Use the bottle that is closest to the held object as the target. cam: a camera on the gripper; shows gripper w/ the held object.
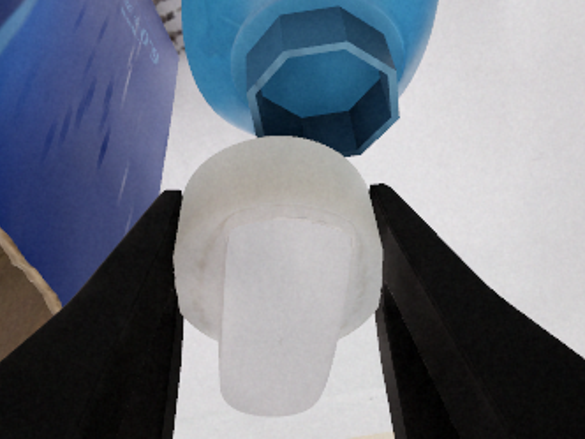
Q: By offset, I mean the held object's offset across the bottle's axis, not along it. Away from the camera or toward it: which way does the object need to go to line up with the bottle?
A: toward

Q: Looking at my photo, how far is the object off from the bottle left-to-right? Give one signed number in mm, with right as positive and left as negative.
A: -10.0 mm

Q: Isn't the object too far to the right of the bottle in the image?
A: No

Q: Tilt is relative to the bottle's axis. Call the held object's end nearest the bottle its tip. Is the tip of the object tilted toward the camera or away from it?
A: away
